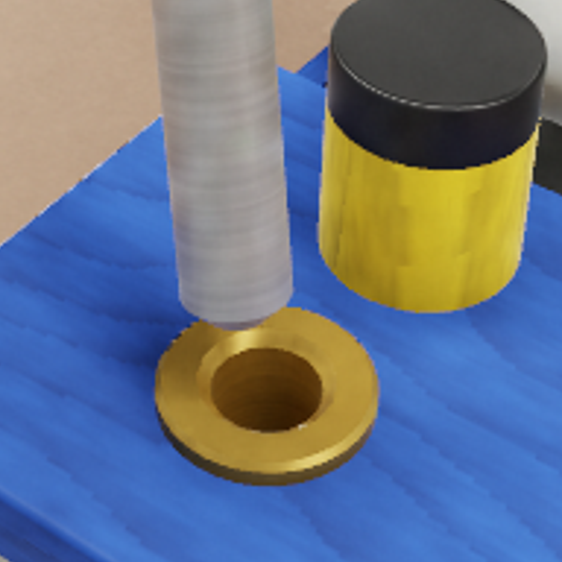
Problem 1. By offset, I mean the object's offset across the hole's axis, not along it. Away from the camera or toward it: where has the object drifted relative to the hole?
Toward it
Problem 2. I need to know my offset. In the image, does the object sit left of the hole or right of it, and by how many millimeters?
Left of it, 2.2 mm
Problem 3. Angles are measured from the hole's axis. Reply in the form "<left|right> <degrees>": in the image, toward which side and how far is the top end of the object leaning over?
left 6
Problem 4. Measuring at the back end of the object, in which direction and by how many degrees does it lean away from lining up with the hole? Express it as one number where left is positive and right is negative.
+6°
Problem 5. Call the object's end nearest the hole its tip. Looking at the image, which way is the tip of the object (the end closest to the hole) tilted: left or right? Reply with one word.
right
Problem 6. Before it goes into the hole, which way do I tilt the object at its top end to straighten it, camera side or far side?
Camera side
